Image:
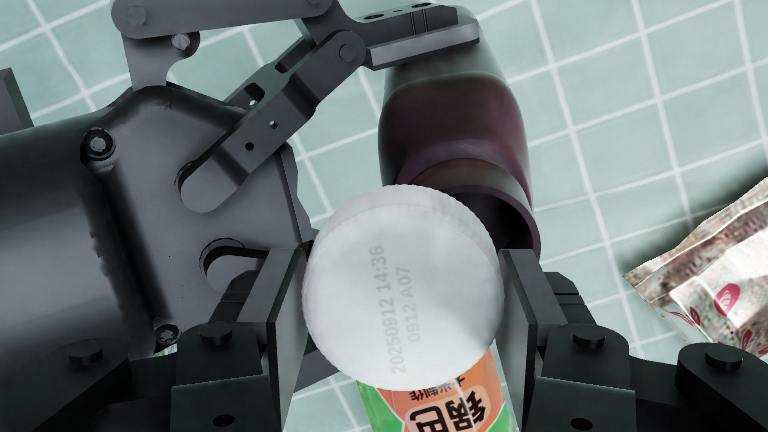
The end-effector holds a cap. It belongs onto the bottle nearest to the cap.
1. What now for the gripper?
Swing the cap's back end 5.6 deg away from the camera, pivoting on its leading end. Shift the cap 15.1 mm right and 3.7 mm away from the camera. Then slide it straight on.
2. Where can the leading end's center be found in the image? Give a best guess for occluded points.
[403, 274]
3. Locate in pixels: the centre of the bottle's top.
[467, 252]
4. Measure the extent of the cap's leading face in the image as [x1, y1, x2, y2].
[308, 183, 498, 357]
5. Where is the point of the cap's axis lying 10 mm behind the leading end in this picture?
[402, 294]
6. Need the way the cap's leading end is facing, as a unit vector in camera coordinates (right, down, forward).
[0.03, -0.33, 0.94]
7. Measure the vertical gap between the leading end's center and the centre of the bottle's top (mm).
14.3
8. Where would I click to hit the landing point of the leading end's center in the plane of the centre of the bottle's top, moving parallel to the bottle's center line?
[402, 244]
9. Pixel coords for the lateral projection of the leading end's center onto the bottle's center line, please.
[473, 282]
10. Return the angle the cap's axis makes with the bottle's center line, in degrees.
5.6
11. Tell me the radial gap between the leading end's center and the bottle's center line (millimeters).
15.5
